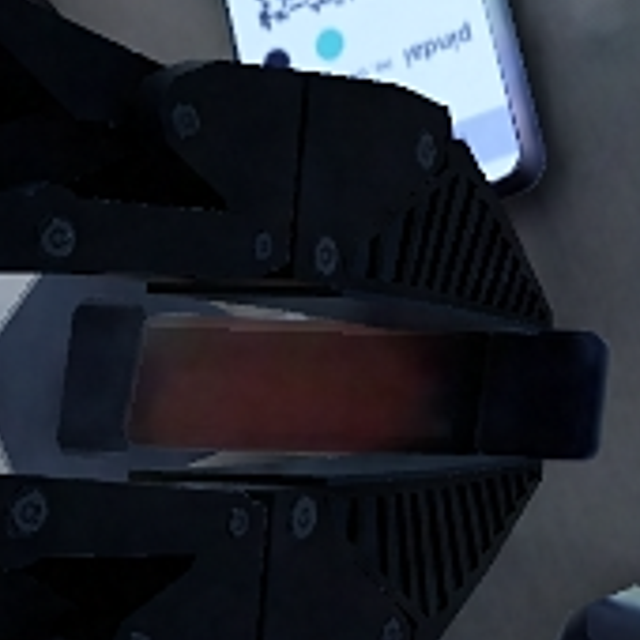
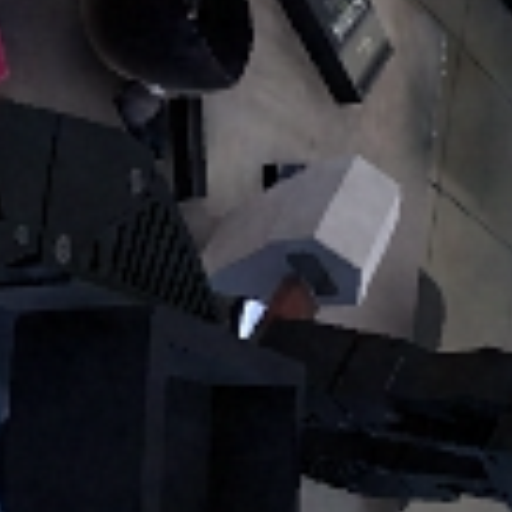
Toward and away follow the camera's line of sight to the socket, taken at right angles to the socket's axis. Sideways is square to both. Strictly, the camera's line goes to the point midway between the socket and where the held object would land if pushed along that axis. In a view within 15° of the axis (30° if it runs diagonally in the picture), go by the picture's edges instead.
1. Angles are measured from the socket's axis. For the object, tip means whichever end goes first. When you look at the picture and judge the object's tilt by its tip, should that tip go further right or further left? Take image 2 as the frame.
The tip should go further left.

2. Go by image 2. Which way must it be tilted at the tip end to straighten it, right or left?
left

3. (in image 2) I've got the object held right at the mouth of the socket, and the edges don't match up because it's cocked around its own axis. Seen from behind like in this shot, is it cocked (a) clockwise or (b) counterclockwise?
a

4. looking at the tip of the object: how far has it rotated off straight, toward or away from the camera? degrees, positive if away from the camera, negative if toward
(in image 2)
-5°

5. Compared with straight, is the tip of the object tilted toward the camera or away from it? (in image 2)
The tip is tilted 5° toward the camera.

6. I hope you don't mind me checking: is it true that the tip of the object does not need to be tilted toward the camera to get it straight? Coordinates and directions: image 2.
Yes
